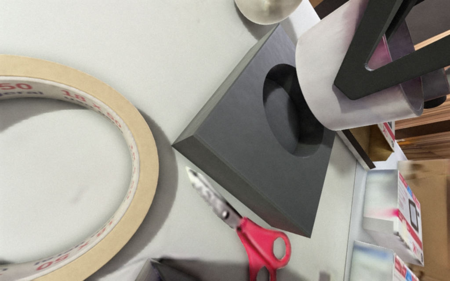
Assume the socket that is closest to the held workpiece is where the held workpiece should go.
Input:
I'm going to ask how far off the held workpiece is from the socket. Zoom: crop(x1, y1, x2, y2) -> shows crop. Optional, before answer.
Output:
crop(190, 0, 450, 260)
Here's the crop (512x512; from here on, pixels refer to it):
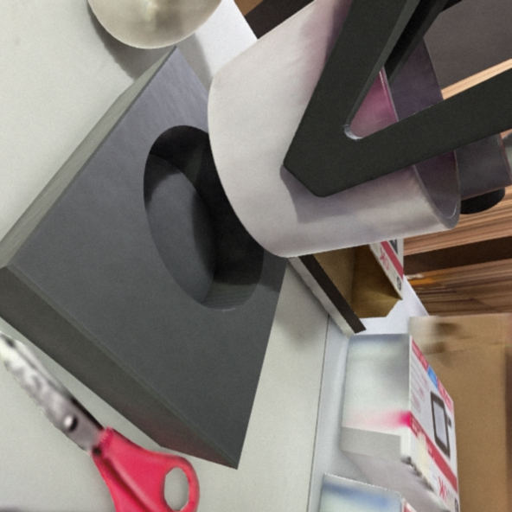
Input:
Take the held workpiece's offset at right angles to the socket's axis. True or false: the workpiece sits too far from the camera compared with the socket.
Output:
True
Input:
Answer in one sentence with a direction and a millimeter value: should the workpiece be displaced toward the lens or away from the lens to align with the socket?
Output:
It should be displaced 14 mm toward the lens.
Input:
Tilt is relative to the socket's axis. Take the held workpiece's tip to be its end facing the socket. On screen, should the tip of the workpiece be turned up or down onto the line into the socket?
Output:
down
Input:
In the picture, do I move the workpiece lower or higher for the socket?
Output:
Move it lower in the picture.
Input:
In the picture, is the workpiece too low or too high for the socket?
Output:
It's too high in the picture.
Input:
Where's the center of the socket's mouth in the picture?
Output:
(212, 216)
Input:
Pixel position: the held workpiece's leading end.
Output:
(269, 158)
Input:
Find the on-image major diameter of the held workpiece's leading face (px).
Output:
206 px
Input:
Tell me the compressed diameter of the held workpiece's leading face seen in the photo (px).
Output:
93 px
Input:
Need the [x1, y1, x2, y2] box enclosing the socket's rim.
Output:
[143, 125, 263, 310]
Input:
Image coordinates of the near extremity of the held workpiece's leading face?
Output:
(217, 175)
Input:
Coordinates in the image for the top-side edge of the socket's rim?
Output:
(178, 125)
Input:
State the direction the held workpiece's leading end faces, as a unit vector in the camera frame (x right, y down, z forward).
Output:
[-0.55, 0.14, 0.82]
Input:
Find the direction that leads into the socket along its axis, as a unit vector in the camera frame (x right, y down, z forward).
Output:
[-0.55, 0.17, 0.82]
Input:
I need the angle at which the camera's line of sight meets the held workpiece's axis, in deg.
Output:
68 deg
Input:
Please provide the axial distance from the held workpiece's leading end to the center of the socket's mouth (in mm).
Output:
22 mm
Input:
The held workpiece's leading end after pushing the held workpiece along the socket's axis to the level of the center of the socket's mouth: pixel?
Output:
(218, 181)
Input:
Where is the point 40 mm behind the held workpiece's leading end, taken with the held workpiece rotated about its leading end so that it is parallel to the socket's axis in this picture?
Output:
(405, 98)
